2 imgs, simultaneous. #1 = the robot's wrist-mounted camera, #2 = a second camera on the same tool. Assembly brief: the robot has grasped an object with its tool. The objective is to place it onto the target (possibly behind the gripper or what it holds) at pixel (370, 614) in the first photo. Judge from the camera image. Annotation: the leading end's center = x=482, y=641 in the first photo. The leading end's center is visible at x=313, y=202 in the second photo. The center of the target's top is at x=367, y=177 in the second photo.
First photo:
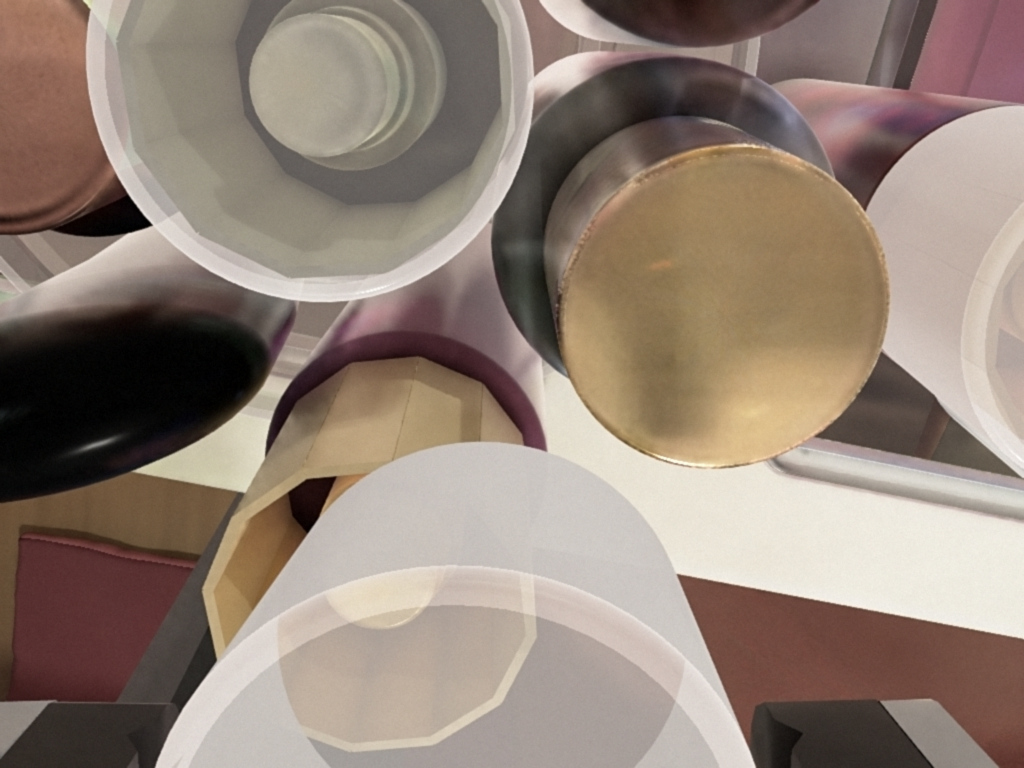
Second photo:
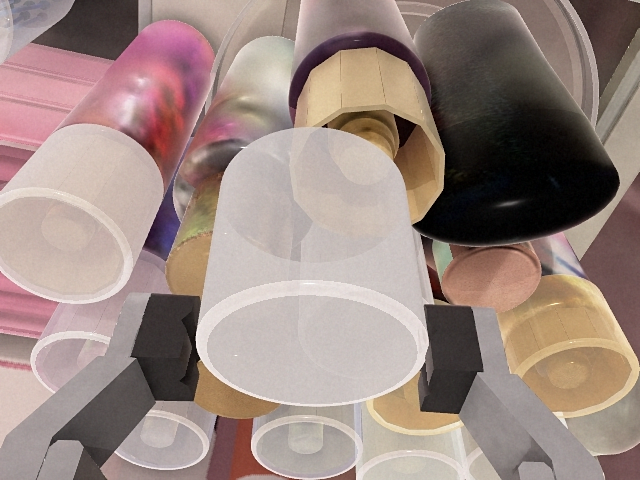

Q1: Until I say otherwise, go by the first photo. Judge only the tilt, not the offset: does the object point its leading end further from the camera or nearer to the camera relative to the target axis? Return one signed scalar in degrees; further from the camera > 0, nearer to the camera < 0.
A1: 10

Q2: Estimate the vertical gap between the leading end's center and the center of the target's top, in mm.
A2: 10

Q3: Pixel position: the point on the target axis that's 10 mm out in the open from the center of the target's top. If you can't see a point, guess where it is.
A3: x=360, y=658

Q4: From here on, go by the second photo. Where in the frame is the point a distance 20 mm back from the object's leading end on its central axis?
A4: x=311, y=261

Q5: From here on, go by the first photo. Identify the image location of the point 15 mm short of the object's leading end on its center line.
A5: x=477, y=697

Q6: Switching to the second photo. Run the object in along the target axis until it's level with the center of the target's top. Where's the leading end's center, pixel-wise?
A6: x=314, y=183

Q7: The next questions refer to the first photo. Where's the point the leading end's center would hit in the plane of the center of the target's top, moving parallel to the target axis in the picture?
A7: x=483, y=599

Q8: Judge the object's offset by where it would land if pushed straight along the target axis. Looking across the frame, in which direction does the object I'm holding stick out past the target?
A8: To the right.

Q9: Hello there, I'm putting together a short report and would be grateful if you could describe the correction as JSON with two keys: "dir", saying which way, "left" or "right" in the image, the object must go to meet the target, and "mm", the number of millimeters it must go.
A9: {"dir": "left", "mm": 14}

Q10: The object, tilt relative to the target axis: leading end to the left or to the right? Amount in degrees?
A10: 2° right

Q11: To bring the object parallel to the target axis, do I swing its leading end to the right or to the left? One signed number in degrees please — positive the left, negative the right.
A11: 2

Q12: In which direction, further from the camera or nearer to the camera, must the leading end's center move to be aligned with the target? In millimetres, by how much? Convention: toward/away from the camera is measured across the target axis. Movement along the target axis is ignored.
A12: 4 mm further

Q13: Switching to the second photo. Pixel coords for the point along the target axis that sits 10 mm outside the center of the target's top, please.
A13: x=368, y=197
